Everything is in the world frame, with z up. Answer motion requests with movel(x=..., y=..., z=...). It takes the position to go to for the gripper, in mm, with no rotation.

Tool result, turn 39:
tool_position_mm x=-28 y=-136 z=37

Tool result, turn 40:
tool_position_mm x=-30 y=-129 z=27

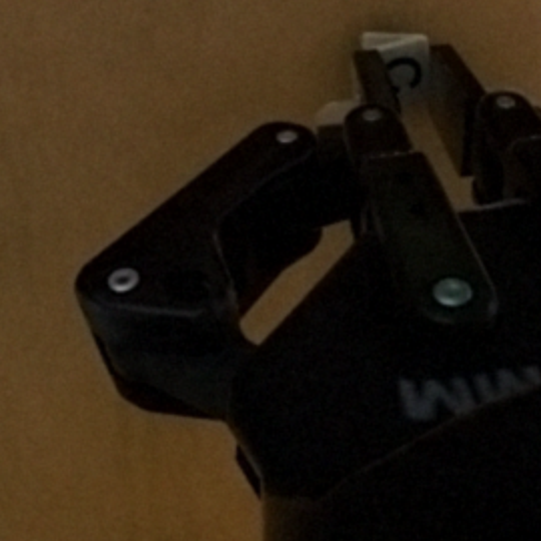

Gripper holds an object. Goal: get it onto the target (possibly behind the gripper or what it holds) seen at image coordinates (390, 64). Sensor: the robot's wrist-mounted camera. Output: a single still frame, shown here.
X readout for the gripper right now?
-30 mm
